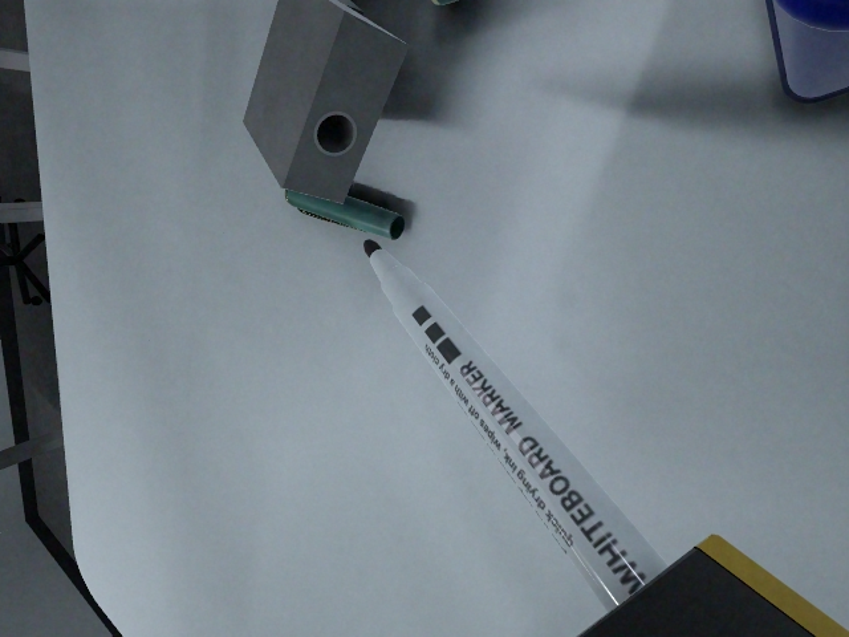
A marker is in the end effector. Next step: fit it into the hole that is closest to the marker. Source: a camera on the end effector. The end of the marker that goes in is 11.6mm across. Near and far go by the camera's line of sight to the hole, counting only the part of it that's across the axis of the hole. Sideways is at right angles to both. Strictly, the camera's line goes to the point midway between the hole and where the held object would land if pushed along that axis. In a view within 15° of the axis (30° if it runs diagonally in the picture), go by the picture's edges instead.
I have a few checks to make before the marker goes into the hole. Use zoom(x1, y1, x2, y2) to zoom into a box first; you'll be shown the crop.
zoom(170, 0, 520, 350)
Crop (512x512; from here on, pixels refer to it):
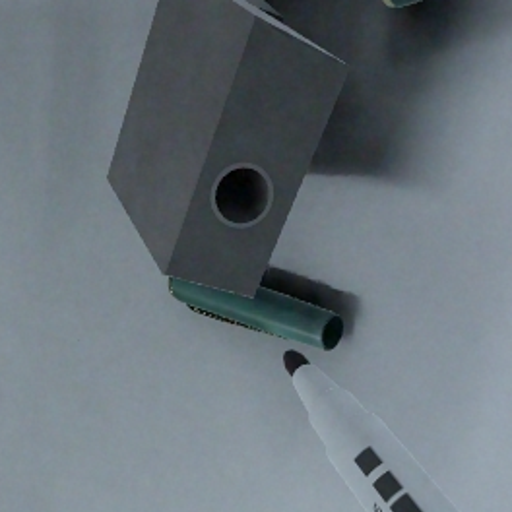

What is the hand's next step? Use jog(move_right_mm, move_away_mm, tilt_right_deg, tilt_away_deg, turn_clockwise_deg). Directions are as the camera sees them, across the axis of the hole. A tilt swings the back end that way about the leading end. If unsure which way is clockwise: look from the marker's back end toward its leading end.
jog(12.9, -11.6, -2, -1, 0)
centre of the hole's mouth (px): (242, 196)
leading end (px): (287, 352)
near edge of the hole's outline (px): (226, 174)
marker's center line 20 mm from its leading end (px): (331, 409)
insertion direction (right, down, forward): [-0.45, -0.62, 0.64]
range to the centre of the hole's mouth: 17.2 cm
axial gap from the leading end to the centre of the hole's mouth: 37 mm
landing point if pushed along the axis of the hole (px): (227, 269)
